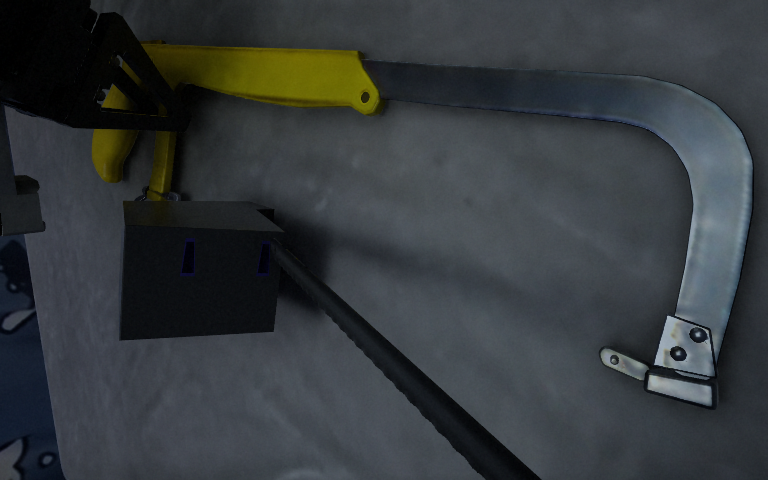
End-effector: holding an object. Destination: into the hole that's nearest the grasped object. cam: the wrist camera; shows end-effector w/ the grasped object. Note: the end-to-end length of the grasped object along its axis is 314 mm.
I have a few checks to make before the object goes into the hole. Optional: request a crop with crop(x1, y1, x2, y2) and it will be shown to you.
crop(220, 200, 330, 310)
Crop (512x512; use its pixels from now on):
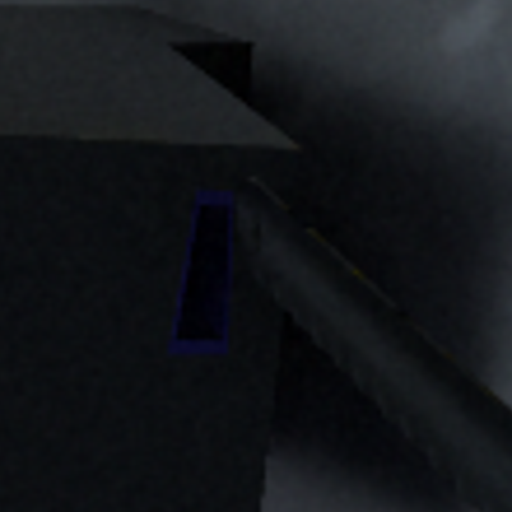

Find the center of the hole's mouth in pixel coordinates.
[211, 273]

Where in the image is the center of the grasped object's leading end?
[241, 214]

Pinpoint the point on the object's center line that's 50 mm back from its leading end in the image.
[403, 372]

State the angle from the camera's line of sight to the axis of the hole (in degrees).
22.1°

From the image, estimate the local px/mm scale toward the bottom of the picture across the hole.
9.2

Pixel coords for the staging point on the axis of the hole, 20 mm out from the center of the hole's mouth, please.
[266, 330]

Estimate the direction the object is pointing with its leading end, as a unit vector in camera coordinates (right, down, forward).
[-0.46, -0.25, 0.85]

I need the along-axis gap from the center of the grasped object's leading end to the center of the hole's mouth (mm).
3.3 mm

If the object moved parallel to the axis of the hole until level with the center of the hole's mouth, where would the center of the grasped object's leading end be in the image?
[232, 206]

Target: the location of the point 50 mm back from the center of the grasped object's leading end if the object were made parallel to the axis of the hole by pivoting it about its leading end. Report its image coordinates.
[405, 366]

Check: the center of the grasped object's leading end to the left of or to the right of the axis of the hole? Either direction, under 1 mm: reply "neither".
right

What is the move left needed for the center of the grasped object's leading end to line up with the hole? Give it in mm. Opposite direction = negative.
2.6

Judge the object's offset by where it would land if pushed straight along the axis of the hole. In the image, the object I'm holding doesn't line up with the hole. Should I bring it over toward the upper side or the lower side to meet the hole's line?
lower

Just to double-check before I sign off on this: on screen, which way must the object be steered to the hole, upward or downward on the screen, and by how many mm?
Downward, 6.8 mm

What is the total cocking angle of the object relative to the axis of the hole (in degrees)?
0.6°
